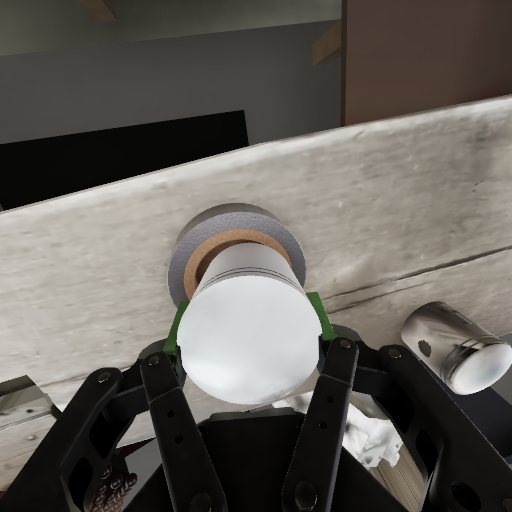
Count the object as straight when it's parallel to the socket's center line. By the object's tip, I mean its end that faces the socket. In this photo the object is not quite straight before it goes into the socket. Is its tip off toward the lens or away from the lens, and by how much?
Away from the lens, 12°

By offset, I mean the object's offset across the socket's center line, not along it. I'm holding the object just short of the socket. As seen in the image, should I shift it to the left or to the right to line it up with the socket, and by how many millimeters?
To the left, 5.7 mm

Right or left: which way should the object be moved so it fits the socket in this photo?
left

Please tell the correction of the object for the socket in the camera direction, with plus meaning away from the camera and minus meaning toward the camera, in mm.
-1.8 mm

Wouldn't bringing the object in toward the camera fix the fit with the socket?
Yes

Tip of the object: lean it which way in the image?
Left
